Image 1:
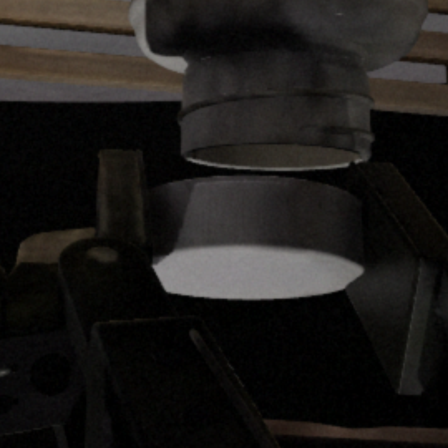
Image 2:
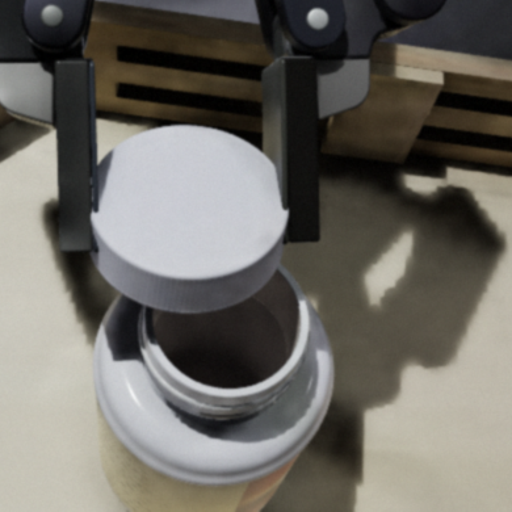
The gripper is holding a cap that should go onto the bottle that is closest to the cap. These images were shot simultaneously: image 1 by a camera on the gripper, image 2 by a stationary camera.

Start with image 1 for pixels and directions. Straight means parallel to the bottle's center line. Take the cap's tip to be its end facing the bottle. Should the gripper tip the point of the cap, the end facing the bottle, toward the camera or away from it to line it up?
Toward the camera
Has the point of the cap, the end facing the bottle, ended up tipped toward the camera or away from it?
Away from it
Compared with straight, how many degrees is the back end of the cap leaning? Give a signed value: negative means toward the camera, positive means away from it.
-10°
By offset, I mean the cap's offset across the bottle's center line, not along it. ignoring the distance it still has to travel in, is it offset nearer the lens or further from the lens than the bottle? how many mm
nearer the lens, 15.3 mm
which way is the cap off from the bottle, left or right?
left
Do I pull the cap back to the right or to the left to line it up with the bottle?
right
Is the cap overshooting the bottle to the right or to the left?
left
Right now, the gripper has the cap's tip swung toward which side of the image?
Left
